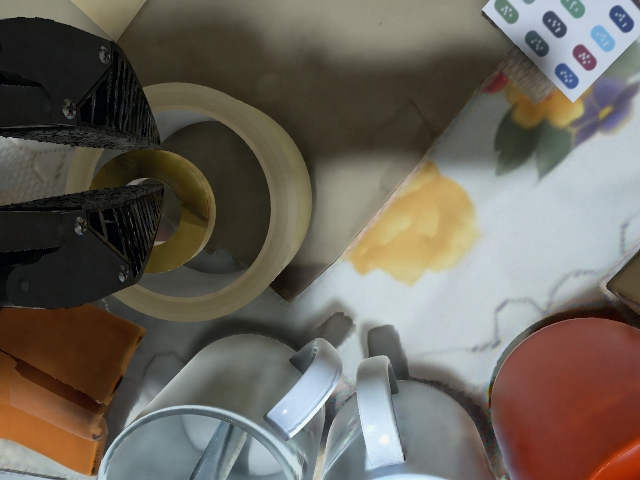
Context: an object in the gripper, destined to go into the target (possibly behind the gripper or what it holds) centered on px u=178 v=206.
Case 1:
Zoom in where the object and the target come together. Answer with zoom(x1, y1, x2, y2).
zoom(0, 20, 330, 350)
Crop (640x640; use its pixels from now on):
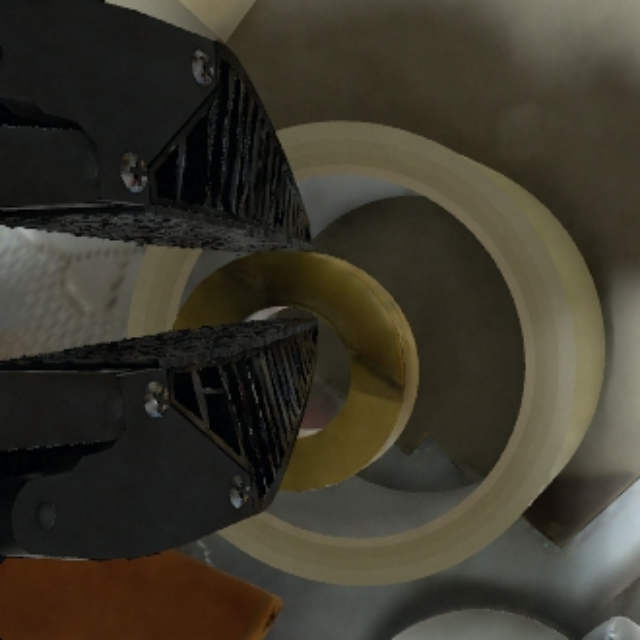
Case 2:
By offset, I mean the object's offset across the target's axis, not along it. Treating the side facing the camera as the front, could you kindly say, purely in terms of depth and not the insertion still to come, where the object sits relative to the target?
Behind it
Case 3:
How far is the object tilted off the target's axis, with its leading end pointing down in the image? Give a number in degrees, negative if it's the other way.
-1
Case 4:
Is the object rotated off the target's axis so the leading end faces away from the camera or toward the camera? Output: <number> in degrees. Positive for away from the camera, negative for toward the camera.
+4
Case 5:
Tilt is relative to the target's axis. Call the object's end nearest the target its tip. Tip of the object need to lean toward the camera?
Yes
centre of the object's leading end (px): (306, 368)
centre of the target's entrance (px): (346, 361)
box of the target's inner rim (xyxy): [174, 174, 525, 538]
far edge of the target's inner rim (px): (179, 394)
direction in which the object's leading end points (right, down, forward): [0.05, -0.15, 0.99]
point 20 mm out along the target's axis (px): (305, 369)
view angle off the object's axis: 21 degrees
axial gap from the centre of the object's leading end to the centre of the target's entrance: 4.1 mm
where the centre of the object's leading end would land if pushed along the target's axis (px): (314, 366)
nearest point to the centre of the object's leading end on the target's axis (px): (338, 362)
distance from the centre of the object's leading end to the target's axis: 7.0 mm
